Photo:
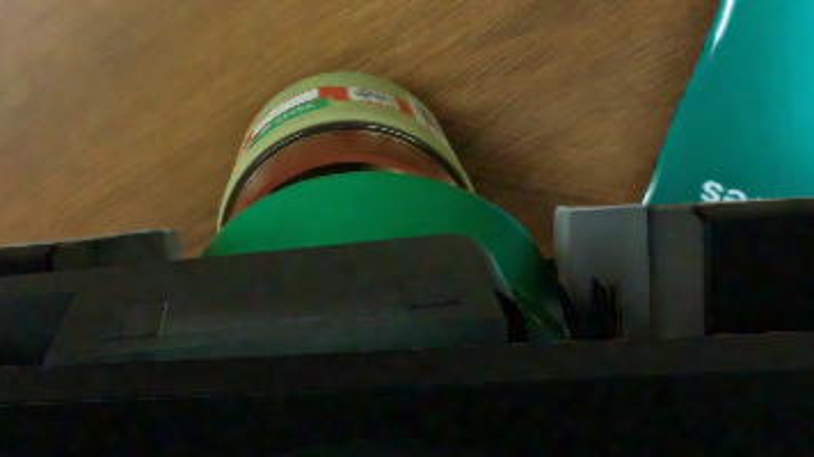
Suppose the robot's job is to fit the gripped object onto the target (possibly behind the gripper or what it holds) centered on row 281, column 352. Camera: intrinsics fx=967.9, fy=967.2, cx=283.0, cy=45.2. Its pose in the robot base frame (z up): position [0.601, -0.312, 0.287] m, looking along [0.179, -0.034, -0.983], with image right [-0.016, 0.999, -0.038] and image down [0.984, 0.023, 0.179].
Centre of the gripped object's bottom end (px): [369, 316]
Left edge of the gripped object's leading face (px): [189, 325]
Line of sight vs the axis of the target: 24 degrees
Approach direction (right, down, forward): [0.04, -0.18, 0.98]
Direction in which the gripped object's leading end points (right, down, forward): [0.04, -0.50, 0.87]
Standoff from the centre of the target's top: 40 mm
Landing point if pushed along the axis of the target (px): [360, 235]

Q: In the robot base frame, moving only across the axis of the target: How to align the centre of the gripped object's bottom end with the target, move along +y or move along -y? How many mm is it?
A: -y, 1 mm

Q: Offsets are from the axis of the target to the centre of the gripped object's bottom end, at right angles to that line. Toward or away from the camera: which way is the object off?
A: Toward the camera

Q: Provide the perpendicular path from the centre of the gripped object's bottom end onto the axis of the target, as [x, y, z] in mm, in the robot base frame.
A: [10.8, -1.5, 0.0]

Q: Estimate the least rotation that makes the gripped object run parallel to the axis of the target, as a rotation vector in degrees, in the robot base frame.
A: [0, -20, 0]

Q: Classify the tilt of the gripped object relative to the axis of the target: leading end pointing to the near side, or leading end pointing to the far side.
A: Near side

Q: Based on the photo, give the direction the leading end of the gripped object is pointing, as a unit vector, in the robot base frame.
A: [-0.34, 0.00, -0.94]

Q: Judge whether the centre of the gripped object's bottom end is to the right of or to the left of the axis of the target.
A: Right

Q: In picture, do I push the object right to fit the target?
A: No
